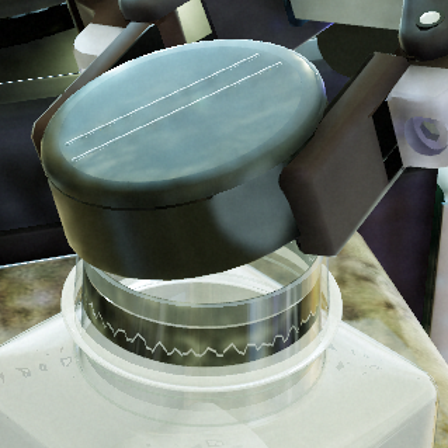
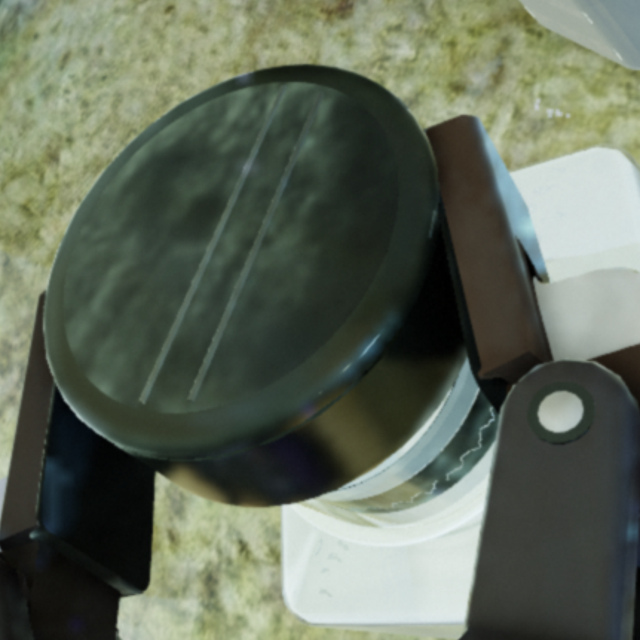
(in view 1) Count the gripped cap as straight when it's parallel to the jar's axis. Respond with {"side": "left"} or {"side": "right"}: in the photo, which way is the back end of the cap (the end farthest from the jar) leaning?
{"side": "left"}
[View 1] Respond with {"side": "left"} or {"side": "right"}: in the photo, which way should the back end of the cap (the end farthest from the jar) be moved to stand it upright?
{"side": "right"}
